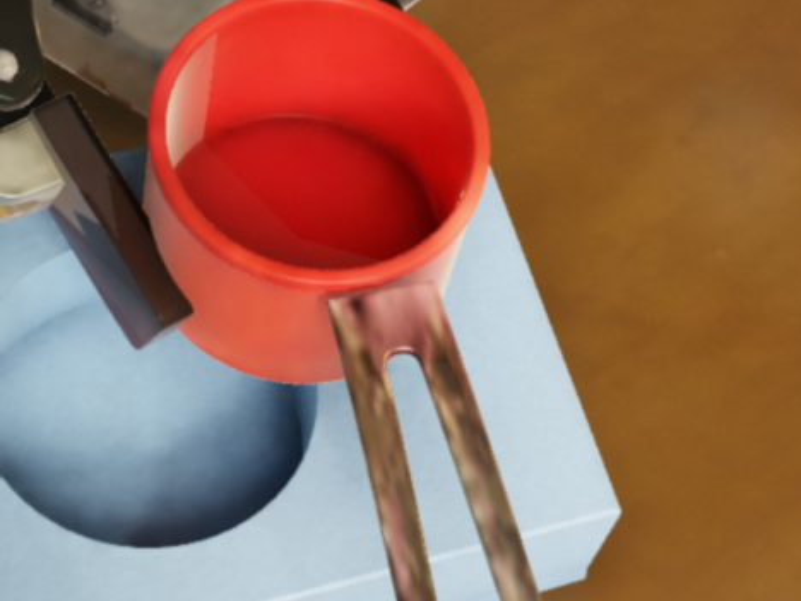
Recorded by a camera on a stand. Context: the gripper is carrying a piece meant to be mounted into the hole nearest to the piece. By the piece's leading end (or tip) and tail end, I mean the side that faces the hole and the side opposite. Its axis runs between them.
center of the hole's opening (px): (147, 387)
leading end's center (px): (297, 244)
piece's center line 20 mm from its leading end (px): (310, 184)
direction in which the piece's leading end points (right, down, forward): [-0.19, 0.40, 0.90]

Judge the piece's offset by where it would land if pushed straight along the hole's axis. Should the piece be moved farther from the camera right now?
No

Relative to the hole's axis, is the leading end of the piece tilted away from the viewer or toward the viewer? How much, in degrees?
1° away
